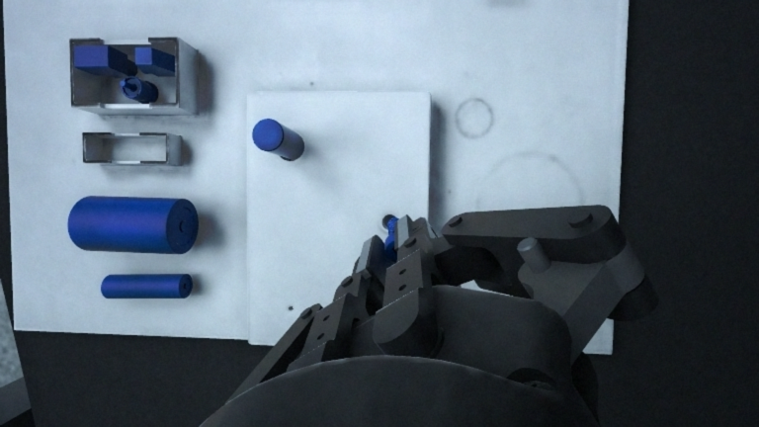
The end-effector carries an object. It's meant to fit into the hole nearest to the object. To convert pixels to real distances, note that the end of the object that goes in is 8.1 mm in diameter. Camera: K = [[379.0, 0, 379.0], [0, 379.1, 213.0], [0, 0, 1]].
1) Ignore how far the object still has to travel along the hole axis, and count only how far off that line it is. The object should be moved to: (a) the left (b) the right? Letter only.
a
